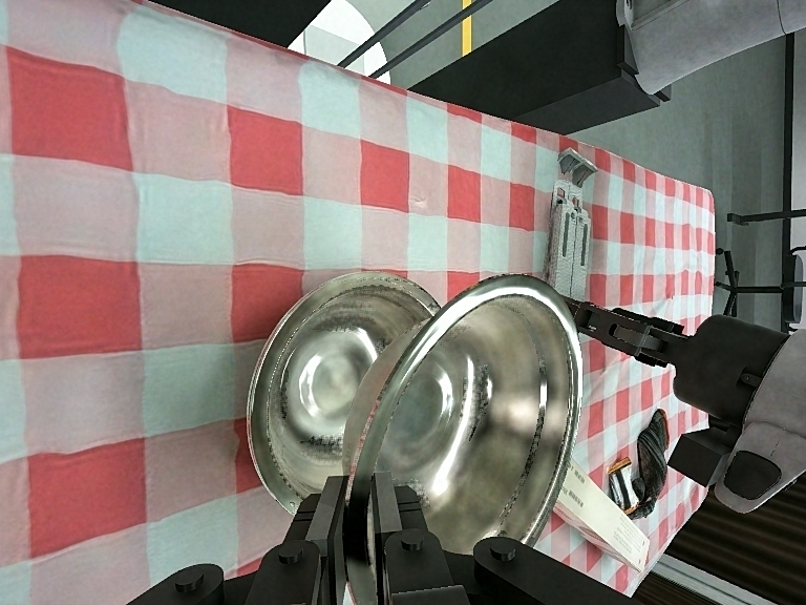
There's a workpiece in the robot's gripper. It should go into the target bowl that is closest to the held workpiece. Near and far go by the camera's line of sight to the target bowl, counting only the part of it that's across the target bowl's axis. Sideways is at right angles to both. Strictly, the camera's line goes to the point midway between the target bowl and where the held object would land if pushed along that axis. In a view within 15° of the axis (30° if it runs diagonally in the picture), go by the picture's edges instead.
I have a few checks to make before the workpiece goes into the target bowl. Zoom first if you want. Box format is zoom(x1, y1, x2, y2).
zoom(60, 135, 530, 605)
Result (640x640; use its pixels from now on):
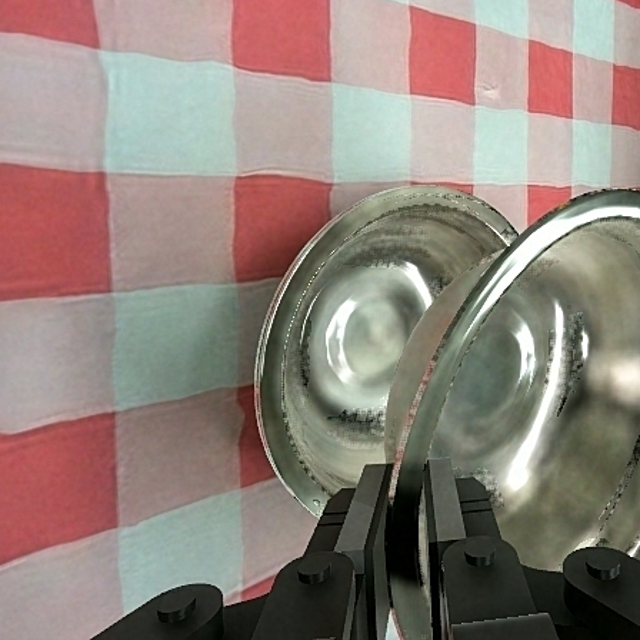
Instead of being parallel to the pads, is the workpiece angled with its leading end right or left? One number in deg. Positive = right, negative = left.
-36
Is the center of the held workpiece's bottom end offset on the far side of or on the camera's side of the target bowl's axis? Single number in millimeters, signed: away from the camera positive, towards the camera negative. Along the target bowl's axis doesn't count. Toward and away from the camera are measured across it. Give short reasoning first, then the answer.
Leading end at [485, 378], target bowl at [430, 358]
Gap along the axis ≈ 39.0 mm
Pushed straight in, it lands at [417, 355]
Its miss has a component of 13.4 px towards the camera
Scale that way ≈ 2.03 px/mm
Offset = 13.4 / 2.03 = 6.6 mm
=> -6.6
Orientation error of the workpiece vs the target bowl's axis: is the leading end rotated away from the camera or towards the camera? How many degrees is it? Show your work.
If it were straight, the workpiece would be seen about 45° from end-on
It's seen about 50° from end-on
Its tail end leans 50 - 45 = 5° away from the camera, so its leading end points towards the camera
=> Towards, 5°
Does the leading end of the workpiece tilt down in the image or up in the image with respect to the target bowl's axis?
Up
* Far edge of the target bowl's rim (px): [527, 391]
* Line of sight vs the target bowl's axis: 39°
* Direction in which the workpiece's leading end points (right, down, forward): [-0.66, -0.15, 0.73]
